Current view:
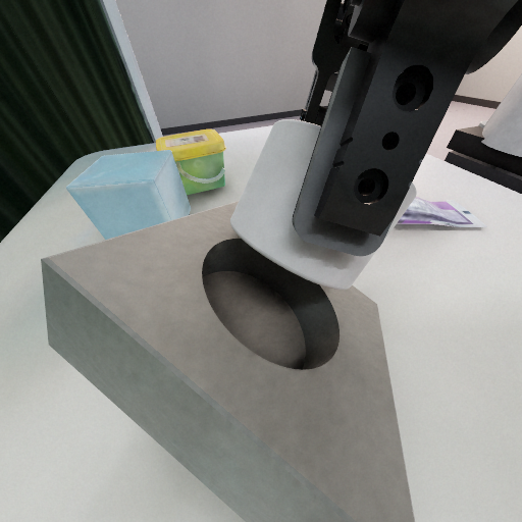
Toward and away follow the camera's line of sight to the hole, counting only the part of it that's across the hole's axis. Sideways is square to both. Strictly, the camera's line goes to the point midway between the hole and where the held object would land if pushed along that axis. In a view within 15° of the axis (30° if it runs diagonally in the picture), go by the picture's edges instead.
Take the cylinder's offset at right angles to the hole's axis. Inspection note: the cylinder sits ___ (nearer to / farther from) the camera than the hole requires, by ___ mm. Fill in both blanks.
Farther from, 13 mm
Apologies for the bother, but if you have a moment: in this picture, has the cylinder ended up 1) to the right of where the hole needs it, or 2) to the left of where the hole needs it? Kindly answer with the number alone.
2
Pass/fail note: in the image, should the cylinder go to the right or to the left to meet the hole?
To the right
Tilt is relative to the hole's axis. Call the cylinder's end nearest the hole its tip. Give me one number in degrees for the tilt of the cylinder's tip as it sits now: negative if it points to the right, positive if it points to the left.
-8.3°
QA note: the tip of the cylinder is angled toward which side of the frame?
Right
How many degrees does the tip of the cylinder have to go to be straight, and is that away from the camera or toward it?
13.1°, away from the camera
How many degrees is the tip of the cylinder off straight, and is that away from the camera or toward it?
13.1°, toward the camera
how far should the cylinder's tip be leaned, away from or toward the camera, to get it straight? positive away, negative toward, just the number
+13.1°
